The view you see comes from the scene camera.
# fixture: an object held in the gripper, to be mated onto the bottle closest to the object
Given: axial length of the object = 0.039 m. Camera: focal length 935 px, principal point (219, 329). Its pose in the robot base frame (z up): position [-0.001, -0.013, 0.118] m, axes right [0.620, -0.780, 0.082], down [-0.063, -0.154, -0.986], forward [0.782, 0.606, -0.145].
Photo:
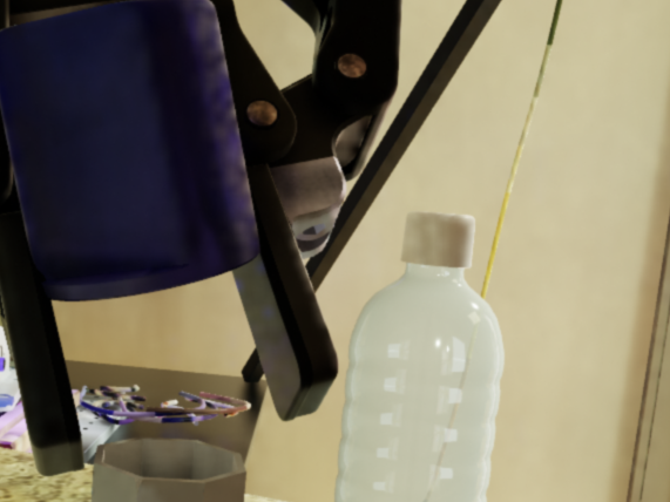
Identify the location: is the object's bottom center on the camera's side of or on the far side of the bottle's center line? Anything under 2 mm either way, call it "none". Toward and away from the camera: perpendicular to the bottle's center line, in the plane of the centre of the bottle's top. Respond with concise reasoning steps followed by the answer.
Bottom at (150, 270), bottle at (170, 458)
Gap along the axis ≈ 26.7 mm
Pushed straight on, it lands at (138, 435)
Its miss has a component of 20.0 px away from the camera
Scale that way ≈ 1.76 px/mm
Offset = 20.0 / 1.76 = 11.4 mm
Final answer: far side
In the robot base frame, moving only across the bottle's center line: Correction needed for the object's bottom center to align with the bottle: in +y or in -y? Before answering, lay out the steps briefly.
Move right ≈ 5.1 mm, along [0.66, -0.75, 0.00]
Move away from the camera ≈ -11.4 mm, along [0.75, 0.66, 0.00]
y: 5.1 × -0.75 + -11.4 × 0.66 = -11.3 mm
Final answer: -y
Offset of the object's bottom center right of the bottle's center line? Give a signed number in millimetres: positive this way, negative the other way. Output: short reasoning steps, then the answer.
Bottom at (150, 270), bottle at (170, 458)
Gap along the axis ≈ 26.7 mm
Pushed straight on, it lands at (138, 435)
Its miss has a component of 33.2 px left
Scale that way ≈ 6.46 px/mm
Offset = 33.2 / 6.46 = 5.1 mm
Final answer: -5.1
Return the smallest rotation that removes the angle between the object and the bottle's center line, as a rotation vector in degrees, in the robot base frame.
[8, 14, 0]
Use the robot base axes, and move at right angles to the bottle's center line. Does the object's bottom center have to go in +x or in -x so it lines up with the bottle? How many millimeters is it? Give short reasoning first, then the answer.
Move right ≈ 5.1 mm, along [0.66, -0.75, 0.00]
Move away from the camera ≈ -11.4 mm, along [0.75, 0.66, 0.00]
x: 5.1 × 0.66 + -11.4 × 0.75 = -5.2 mm
Final answer: -x, 5.2 mm
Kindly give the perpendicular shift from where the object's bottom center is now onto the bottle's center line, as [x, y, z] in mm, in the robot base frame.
[-5.1, -11.4, 0.0]
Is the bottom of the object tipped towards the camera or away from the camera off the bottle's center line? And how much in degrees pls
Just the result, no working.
away, 6 degrees
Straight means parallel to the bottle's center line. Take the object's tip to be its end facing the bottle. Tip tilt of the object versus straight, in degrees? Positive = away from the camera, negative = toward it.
+6°
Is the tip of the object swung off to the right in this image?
Yes.
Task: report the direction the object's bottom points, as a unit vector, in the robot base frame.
[0.24, -0.13, -0.96]
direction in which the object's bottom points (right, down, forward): [0.17, 0.95, 0.25]
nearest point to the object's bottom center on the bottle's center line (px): (184, 280)
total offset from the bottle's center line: 12.5 mm
